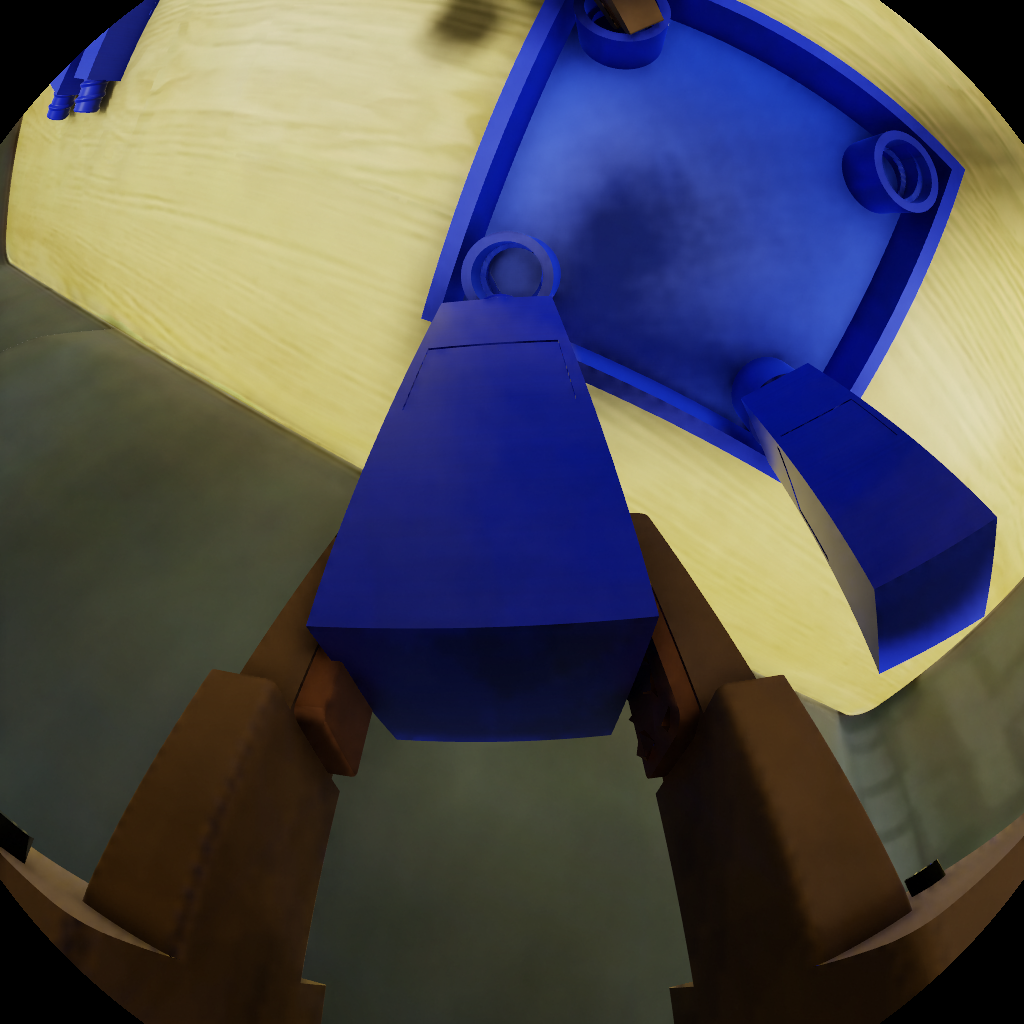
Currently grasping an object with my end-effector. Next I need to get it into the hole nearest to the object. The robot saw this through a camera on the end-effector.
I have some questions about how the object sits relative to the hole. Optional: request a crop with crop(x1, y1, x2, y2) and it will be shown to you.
crop(290, 90, 610, 410)
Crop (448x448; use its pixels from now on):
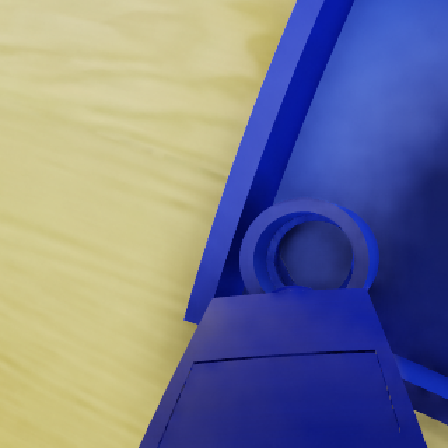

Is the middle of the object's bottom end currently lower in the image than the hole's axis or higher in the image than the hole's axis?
Lower

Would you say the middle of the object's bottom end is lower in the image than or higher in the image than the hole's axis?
Lower

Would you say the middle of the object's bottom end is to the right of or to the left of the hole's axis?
Left

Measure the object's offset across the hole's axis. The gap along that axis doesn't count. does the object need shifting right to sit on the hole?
yes

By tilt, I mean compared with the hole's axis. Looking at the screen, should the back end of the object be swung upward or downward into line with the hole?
upward

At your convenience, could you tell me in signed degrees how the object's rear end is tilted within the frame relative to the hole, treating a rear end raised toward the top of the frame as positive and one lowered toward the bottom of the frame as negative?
-9°

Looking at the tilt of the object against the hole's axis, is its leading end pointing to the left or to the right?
Left

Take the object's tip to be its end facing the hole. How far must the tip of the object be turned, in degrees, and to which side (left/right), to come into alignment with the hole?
12 degrees, right

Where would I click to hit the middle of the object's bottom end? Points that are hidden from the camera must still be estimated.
(294, 324)

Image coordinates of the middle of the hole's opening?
(302, 260)

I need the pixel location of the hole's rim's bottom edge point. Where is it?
(303, 310)

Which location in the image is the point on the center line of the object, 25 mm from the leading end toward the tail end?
(293, 360)

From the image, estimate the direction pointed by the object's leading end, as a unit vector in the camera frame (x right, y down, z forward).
[-0.01, -0.67, 0.74]

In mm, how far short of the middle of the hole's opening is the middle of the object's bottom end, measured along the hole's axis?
Hard to tell from nearly end-on: probably 0 to 14 mm. A side view would help.

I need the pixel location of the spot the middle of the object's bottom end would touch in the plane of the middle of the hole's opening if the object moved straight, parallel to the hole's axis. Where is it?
(299, 321)

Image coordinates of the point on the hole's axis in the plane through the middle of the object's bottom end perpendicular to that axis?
(298, 261)
